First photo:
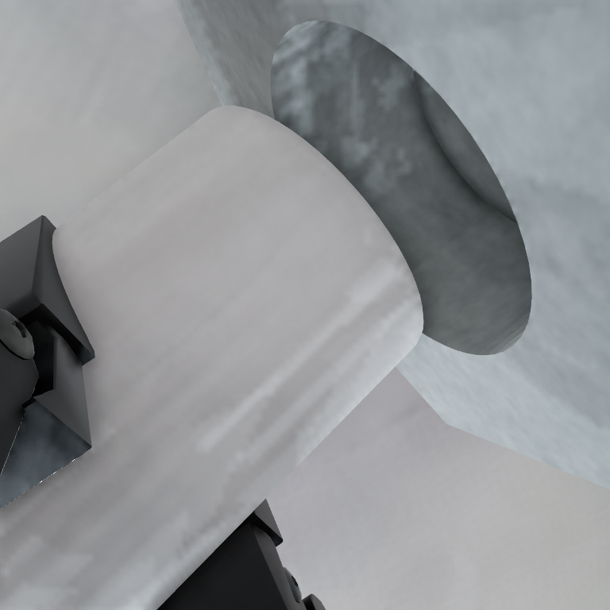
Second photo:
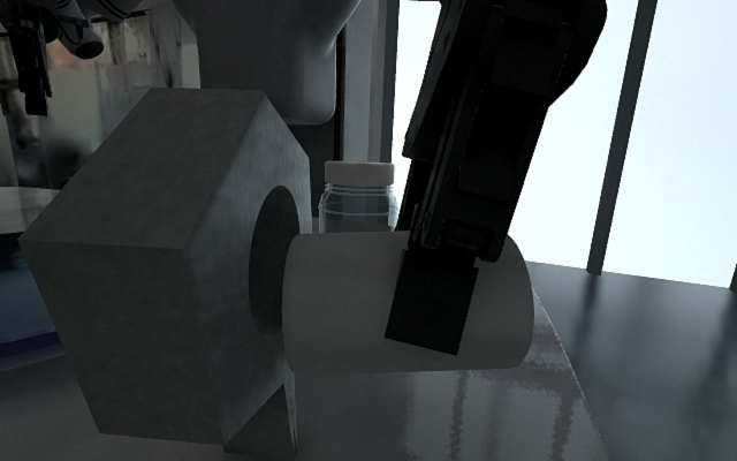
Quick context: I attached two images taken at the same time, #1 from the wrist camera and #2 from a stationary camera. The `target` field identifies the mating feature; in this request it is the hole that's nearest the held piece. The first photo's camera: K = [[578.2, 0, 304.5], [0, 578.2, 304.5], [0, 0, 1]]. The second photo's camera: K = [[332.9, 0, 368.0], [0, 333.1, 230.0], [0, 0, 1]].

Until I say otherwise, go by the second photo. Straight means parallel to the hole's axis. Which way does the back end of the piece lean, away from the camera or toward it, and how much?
Away from the camera, 3.9 degrees.
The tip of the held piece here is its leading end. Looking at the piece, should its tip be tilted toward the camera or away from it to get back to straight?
away
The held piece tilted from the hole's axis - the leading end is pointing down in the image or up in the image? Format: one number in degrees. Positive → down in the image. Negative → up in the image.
5.3
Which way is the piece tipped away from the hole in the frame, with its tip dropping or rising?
dropping
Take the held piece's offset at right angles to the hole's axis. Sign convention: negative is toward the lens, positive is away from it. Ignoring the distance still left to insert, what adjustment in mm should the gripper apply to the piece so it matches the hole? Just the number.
-6.4
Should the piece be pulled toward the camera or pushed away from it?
pulled
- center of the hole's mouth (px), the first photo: x=381, y=206
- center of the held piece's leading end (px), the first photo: x=312, y=233
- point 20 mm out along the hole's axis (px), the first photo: x=241, y=306
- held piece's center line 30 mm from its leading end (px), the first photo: x=139, y=386
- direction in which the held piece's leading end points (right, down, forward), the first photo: [0.71, -0.66, 0.25]
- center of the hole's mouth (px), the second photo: x=279, y=260
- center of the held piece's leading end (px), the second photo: x=296, y=301
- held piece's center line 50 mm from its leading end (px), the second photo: x=463, y=296
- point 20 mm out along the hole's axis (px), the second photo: x=349, y=264
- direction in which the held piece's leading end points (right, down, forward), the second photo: [-1.00, 0.03, -0.02]
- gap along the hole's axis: 4.4 mm
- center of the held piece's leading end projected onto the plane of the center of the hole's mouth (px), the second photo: x=282, y=300
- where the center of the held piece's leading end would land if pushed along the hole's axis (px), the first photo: x=337, y=215
